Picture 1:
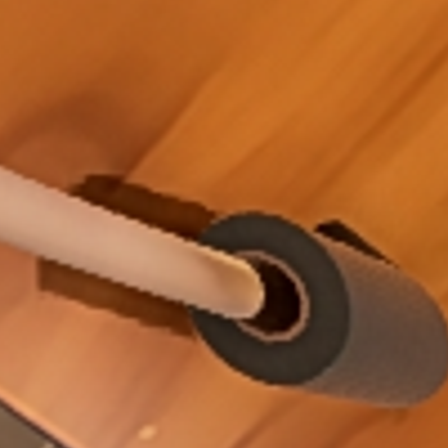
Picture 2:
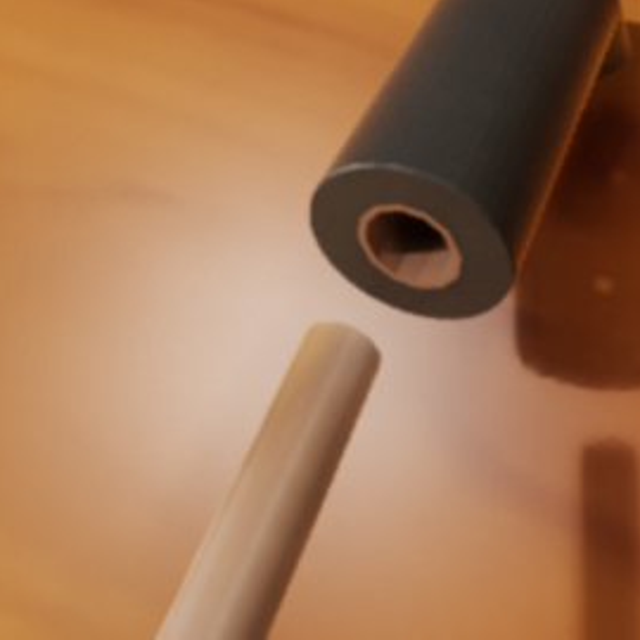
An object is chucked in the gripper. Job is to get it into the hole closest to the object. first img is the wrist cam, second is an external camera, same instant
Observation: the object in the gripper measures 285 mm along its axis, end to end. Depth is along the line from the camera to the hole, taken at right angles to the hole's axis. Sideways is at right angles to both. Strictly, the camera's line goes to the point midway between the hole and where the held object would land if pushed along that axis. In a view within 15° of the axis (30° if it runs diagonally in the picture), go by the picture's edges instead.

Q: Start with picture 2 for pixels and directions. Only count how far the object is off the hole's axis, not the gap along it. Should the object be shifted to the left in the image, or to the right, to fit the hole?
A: It should be shifted to the right.

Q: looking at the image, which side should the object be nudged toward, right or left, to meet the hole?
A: right

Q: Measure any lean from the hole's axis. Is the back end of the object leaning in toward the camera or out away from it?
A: away

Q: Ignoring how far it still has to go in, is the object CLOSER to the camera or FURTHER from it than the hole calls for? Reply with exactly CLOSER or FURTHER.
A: CLOSER

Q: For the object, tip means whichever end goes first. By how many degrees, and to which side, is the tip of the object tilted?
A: 3° to the left
